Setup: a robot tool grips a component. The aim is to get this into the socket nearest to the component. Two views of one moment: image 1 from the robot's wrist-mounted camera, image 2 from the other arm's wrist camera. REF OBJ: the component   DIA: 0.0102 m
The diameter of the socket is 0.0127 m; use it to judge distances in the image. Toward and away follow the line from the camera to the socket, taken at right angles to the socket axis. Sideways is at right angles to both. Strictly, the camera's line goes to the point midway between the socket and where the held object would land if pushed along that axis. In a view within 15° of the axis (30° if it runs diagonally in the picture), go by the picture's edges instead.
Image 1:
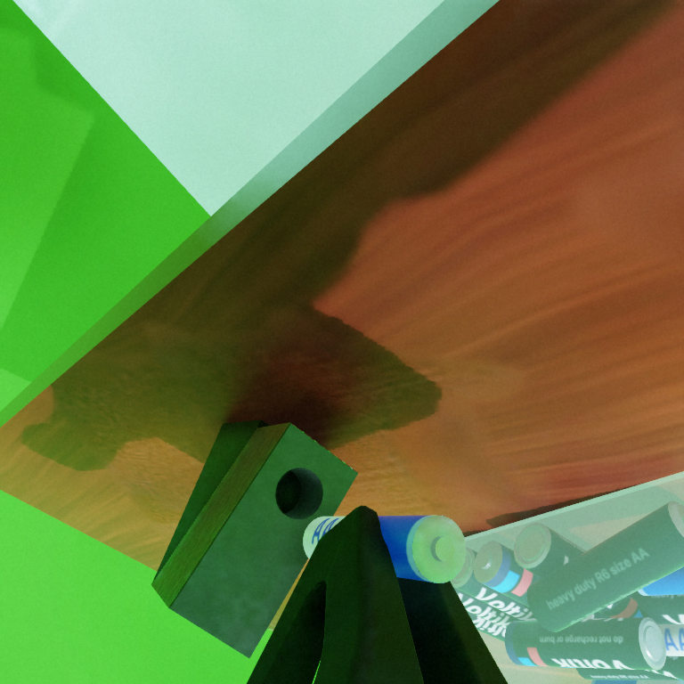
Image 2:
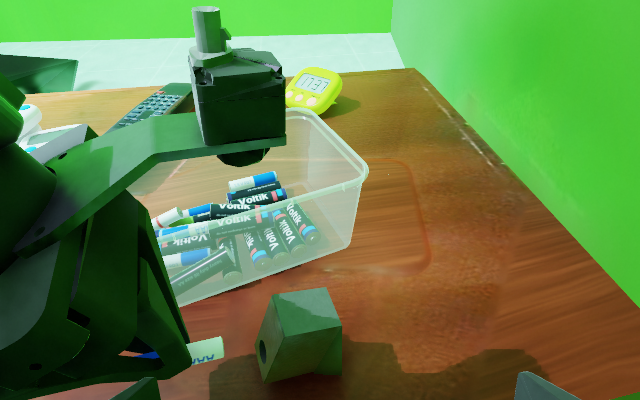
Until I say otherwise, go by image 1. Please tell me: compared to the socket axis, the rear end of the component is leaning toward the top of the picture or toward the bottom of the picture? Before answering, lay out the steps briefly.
Leading end at (323, 540)
30 mm back along its center line: (394, 545)
If it were straight, that would be at (387, 559)
The difference has a component of 15.1 px toward the top of the picture
At about 5.93 px/mm, that's 15.1 / 5.93 = 2.5 mm
Its rear end leans asin(2.5 / 30) = 5° that way, so its leading end points toward the bottom of the picture
=> up
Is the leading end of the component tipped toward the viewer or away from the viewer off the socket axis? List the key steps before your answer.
If it were straight, the component would be seen about 23° from end-on
It's seen about 25° from end-on
Its rear end leans 25 - 23 = 2° away from the viewer, so its leading end points toward the viewer
=> toward
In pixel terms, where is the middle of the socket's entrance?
(299, 493)
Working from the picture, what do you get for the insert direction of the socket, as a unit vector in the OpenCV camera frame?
[-0.40, 0.17, 0.90]
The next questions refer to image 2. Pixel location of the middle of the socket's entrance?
(262, 351)
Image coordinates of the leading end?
(222, 346)
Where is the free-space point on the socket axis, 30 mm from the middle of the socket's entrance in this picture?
(206, 363)
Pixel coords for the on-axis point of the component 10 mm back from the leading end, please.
(202, 351)
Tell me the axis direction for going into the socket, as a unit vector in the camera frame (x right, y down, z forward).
[0.90, -0.02, 0.44]
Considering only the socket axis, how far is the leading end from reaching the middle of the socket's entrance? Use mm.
22.1 mm
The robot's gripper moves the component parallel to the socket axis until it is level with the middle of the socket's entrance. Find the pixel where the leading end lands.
(264, 338)
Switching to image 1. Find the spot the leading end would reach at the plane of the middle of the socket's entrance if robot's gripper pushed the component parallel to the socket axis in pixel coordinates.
(290, 530)
